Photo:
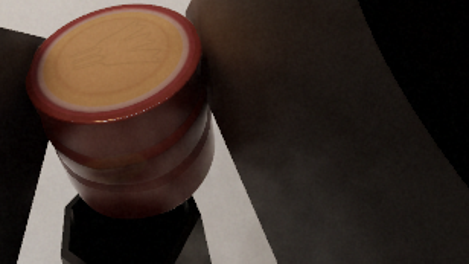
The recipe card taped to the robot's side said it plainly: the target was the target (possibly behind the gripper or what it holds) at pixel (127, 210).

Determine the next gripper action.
Tilt the held item's top 3.2° right and 18.0° away from the camera, pivoting on its bottom. Shift the held item 0.53 cm left and 0.78 cm toward the camera. Then slide it straight on.
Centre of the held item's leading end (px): (138, 140)
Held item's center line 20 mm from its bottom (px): (116, 68)
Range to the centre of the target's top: 7.2 cm
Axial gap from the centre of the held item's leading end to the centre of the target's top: 0.80 cm
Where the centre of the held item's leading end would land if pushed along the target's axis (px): (146, 173)
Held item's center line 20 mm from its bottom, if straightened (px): (117, 51)
